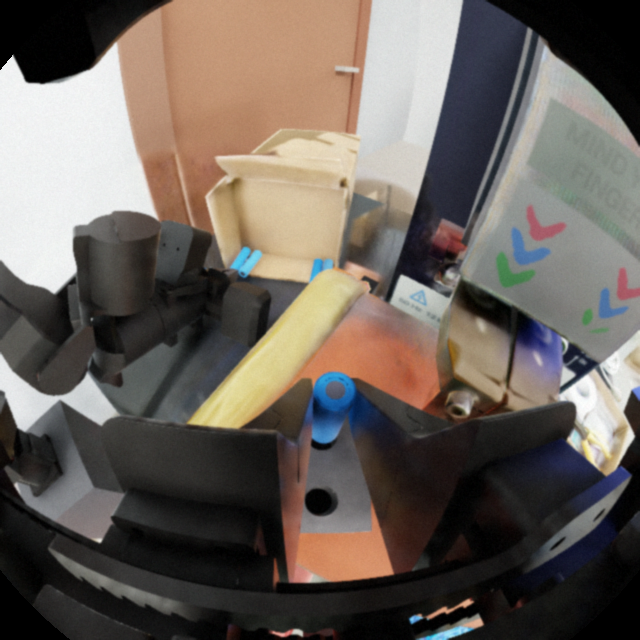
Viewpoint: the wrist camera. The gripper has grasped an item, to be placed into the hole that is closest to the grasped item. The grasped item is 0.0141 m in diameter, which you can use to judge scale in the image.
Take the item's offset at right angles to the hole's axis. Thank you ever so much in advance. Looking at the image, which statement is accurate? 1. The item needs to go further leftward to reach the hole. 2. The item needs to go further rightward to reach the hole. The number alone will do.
1
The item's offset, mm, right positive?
0.9 mm
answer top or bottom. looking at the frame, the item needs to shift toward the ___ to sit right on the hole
bottom
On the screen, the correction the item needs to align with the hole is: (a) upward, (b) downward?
(b) downward
